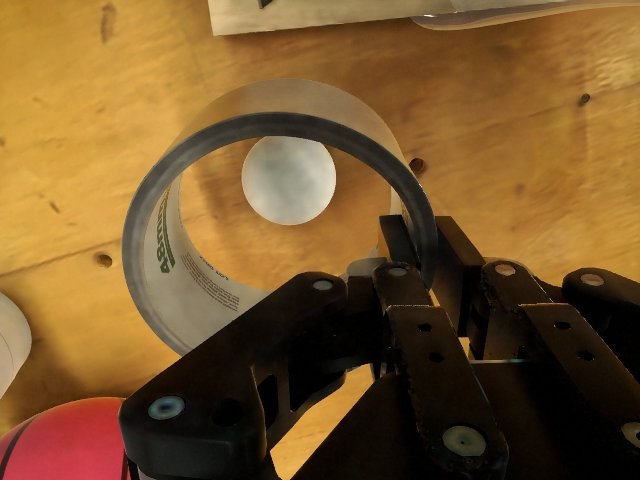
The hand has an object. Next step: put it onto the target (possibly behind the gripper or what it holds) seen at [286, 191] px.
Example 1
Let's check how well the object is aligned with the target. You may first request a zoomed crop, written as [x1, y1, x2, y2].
[130, 0, 470, 340]
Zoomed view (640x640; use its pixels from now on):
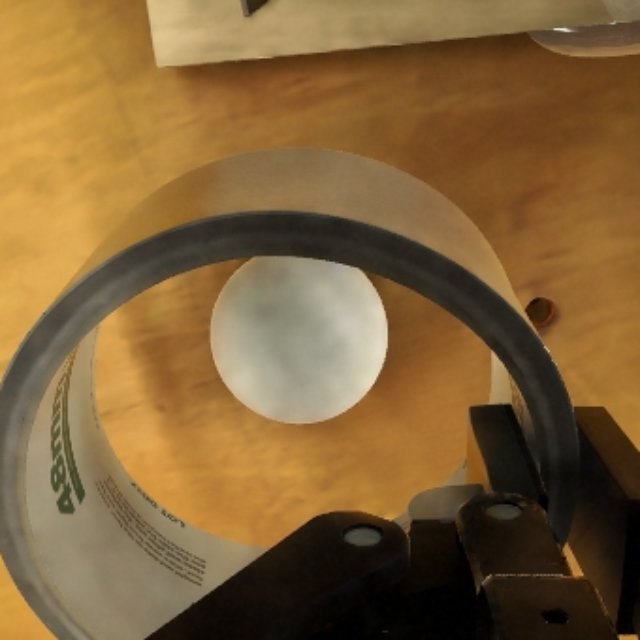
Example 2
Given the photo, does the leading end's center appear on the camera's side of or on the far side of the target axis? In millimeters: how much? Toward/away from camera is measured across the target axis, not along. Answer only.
Far side, 0.3 mm
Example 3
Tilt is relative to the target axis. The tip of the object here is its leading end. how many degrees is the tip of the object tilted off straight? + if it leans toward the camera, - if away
+4°
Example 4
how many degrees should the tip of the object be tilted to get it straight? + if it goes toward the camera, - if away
-4°
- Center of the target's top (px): [294, 360]
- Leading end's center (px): [290, 378]
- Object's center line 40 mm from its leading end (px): [279, 474]
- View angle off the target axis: 17°
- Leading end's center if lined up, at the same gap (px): [291, 377]
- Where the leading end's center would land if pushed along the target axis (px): [293, 361]
